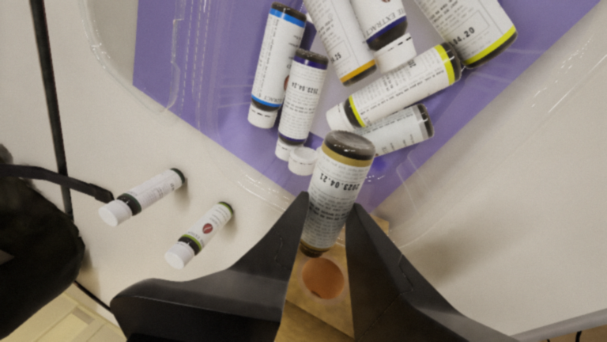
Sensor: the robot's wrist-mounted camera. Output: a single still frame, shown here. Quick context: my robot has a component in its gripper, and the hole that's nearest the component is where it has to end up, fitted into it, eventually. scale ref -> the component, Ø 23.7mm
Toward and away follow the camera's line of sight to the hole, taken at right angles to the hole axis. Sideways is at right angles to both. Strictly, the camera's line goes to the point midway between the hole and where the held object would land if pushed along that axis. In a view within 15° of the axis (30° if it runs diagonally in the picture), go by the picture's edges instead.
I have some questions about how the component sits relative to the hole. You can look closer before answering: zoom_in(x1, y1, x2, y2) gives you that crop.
zoom_in(170, 62, 450, 342)
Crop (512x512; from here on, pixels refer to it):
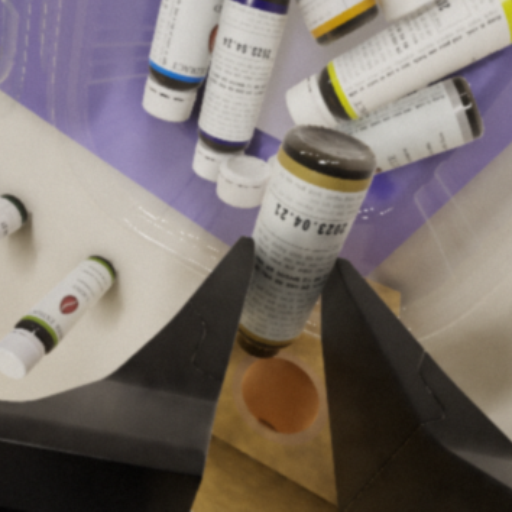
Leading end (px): (259, 337)
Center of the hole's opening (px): (280, 392)
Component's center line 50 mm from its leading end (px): (307, 210)
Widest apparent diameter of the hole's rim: 85 px
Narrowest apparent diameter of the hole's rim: 68 px
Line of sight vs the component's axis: 42 deg
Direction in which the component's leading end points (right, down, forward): [-0.23, 0.84, 0.50]
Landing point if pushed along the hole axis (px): (247, 368)

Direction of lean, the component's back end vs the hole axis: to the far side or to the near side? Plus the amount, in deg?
Far side, 1 deg

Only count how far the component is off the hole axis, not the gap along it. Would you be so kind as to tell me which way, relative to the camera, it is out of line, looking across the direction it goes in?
Away from the camera

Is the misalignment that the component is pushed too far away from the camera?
Yes

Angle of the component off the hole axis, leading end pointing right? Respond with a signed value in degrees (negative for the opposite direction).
0
